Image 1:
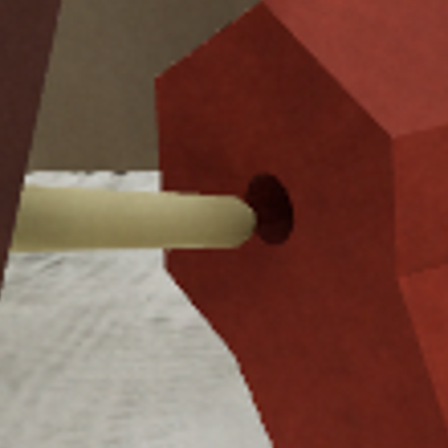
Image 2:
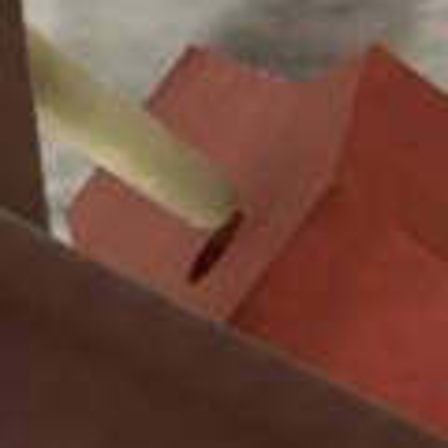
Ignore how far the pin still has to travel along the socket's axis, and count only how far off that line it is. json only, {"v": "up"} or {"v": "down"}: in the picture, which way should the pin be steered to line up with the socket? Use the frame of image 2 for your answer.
{"v": "down"}
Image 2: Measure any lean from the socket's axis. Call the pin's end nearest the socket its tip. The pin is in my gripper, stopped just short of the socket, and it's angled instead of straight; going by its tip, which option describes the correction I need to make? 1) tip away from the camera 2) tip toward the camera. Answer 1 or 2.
2
